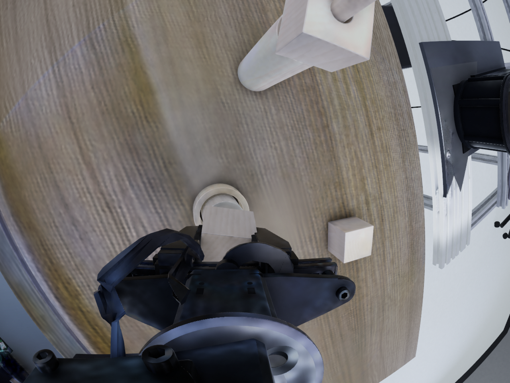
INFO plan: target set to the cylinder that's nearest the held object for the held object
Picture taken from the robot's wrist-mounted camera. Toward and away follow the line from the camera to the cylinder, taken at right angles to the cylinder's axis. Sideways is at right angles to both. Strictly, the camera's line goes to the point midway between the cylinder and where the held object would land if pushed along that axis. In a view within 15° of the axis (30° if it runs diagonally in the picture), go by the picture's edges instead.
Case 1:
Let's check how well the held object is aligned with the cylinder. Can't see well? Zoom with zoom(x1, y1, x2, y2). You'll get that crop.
zoom(170, 170, 270, 270)
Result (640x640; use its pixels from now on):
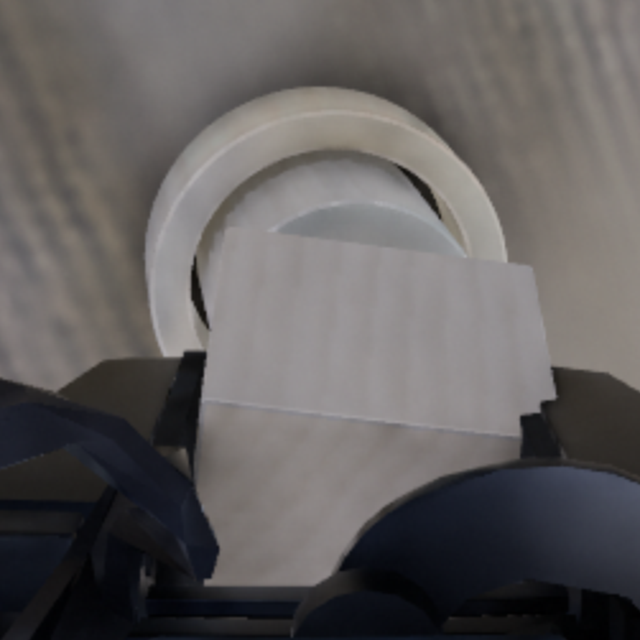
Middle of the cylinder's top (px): [353, 334]
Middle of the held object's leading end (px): [358, 374]
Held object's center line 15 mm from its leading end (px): [359, 464]
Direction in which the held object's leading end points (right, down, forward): [-0.10, -0.42, 0.90]
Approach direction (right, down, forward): [-0.26, -0.21, 0.94]
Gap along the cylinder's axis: 12.9 mm
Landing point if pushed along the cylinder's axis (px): [339, 332]

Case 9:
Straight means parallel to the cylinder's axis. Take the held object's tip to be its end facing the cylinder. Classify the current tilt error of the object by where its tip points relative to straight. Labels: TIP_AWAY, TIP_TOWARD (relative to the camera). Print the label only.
TIP_TOWARD

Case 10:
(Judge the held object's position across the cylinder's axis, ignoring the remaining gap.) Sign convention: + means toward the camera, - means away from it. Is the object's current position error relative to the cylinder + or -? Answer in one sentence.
The error is +.

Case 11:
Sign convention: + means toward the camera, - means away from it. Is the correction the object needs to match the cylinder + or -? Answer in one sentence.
The correction is -.

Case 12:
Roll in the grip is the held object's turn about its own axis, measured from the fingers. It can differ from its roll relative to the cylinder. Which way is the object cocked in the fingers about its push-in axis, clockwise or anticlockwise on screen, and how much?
clockwise, 8.7°

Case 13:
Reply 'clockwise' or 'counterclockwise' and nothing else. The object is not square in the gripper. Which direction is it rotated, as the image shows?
clockwise

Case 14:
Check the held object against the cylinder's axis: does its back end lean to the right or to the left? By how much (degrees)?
Left, 13.0°

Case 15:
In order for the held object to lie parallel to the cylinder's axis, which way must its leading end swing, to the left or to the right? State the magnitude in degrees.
Left, 13.0°

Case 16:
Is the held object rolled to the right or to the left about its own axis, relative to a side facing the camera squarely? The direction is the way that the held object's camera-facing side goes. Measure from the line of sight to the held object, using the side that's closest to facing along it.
Right
